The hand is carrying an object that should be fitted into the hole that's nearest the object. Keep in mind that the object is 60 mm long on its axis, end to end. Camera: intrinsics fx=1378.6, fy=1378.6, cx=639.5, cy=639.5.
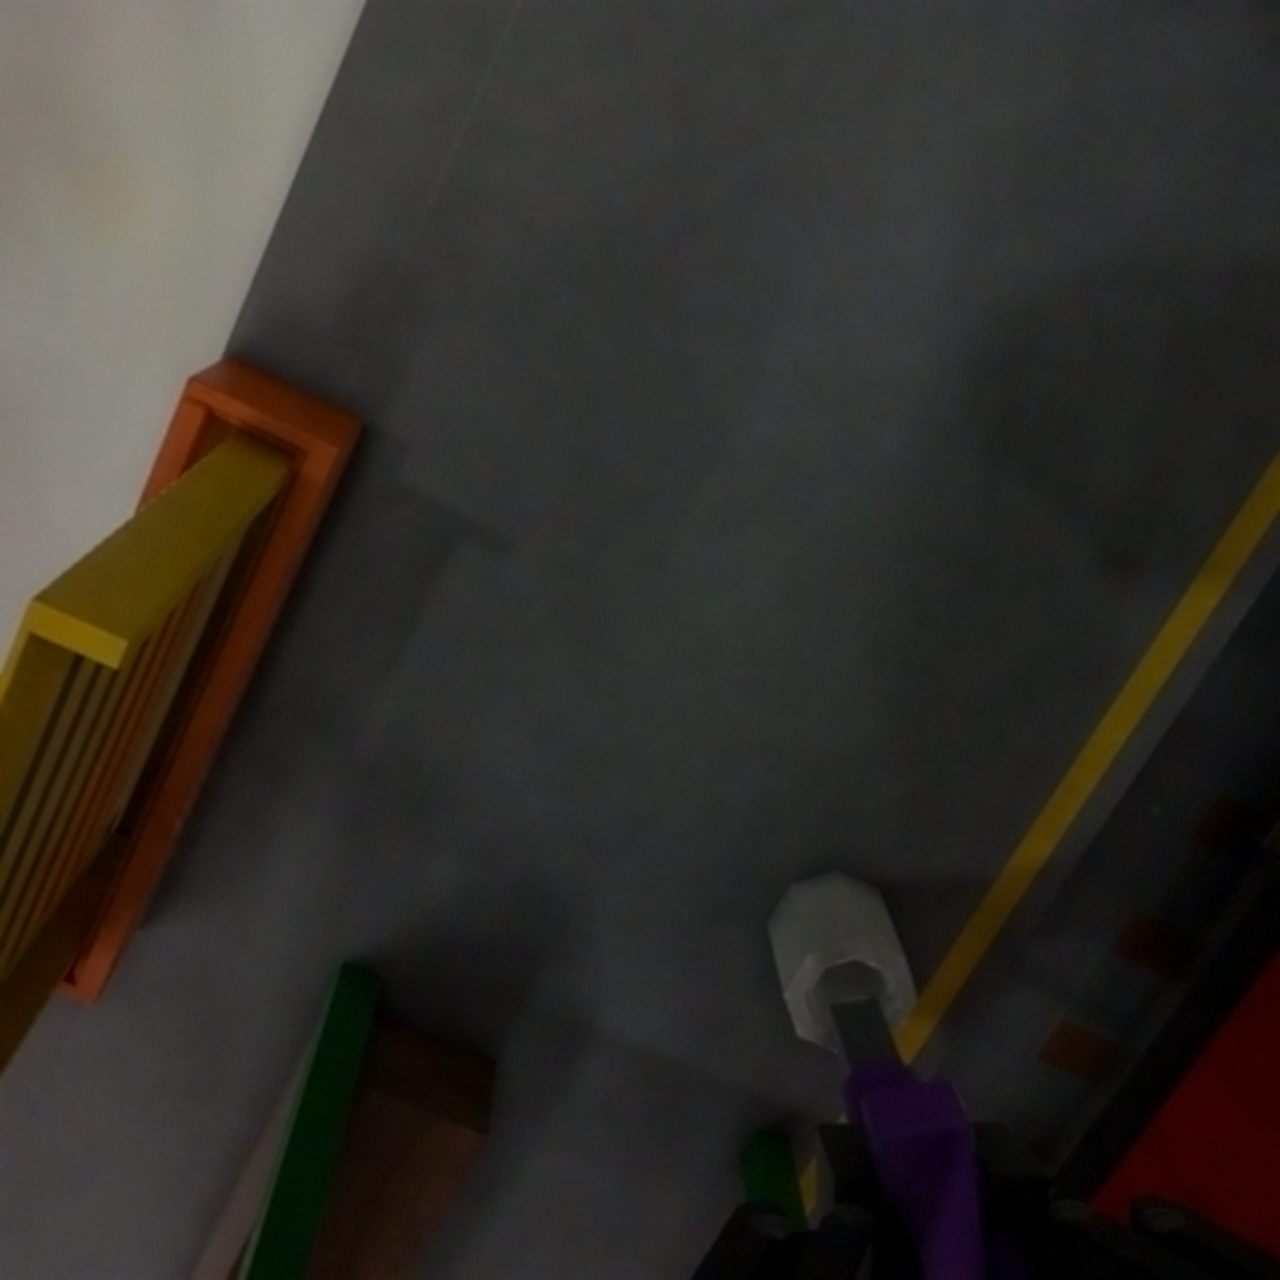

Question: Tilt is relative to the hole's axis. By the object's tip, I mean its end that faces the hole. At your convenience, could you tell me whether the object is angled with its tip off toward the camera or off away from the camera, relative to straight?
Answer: Away

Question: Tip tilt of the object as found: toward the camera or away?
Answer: As found, the tip is tilted 6° away from the camera.

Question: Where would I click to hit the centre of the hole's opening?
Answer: [851, 998]

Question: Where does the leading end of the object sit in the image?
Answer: [852, 1013]

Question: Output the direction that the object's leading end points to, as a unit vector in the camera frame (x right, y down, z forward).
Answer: [-0.03, -0.23, 0.97]

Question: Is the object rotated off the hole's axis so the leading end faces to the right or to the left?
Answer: left

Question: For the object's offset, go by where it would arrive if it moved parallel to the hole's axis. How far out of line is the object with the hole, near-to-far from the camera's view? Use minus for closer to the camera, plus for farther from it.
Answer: -4.7 mm

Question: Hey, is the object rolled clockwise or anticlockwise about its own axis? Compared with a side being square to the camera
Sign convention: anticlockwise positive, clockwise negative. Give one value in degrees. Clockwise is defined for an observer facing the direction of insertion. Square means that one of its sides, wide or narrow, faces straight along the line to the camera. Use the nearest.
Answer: -11

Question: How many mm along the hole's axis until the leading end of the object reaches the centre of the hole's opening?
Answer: 10.8 mm

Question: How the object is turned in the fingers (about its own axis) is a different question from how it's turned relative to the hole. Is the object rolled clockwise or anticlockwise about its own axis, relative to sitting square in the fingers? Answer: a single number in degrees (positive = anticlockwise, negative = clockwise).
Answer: 10

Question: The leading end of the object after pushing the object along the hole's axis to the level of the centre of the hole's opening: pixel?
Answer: [841, 977]

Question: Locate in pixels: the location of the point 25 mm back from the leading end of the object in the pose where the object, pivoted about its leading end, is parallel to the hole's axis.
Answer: [882, 1111]

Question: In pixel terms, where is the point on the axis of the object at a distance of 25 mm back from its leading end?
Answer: [883, 1097]

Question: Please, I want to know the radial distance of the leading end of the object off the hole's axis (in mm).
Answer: 4.7
